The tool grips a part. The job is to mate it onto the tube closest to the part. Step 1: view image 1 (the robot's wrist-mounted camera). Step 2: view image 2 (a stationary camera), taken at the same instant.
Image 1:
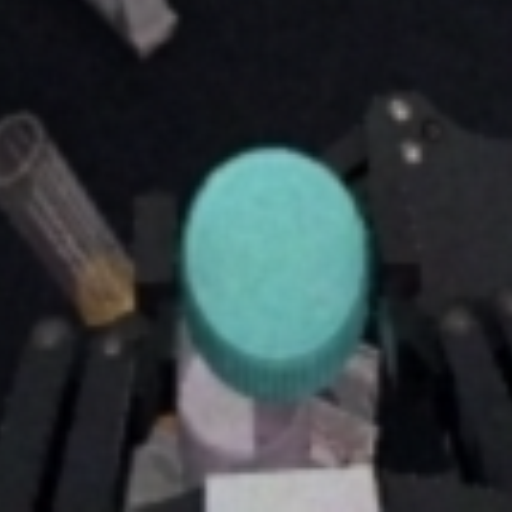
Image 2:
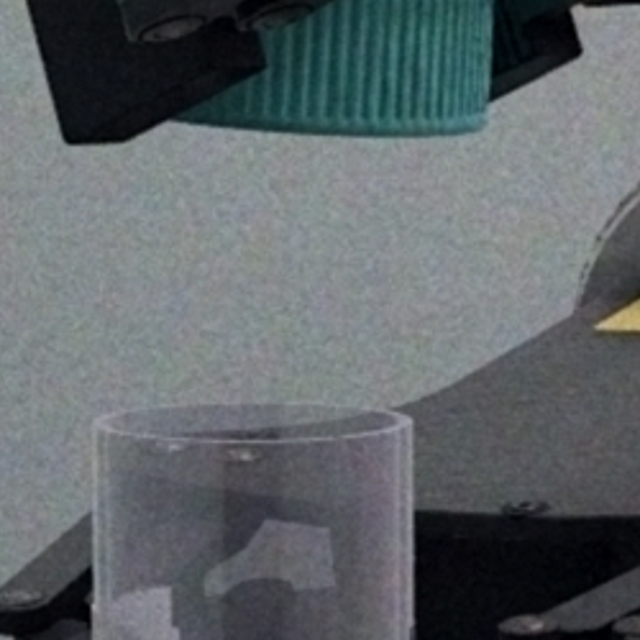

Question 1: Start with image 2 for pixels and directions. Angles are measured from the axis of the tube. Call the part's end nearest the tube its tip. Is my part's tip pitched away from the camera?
Yes.
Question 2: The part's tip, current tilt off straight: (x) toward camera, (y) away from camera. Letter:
y
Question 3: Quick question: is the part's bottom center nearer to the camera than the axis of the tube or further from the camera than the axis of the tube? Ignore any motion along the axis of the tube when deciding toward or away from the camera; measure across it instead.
Further
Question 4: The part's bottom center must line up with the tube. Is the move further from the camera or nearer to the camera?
Nearer
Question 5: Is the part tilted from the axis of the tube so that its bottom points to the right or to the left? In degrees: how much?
Left, 4°
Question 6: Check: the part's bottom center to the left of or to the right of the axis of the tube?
Right
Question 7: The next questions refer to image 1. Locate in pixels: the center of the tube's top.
[240, 362]
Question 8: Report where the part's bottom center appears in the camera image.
[273, 280]
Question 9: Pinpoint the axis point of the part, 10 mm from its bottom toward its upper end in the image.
[274, 256]
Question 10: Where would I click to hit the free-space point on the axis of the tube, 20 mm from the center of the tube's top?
[239, 308]
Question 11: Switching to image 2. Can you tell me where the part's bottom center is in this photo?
[293, 114]
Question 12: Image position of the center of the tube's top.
[252, 419]
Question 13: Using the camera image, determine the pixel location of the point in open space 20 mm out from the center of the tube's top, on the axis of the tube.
[250, 191]
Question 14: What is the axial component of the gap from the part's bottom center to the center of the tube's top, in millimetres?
26.5 mm
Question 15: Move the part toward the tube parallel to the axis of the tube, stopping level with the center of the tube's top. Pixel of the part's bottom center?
[294, 412]
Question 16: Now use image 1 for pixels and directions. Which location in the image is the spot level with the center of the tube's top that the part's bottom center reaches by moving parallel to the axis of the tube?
[273, 354]
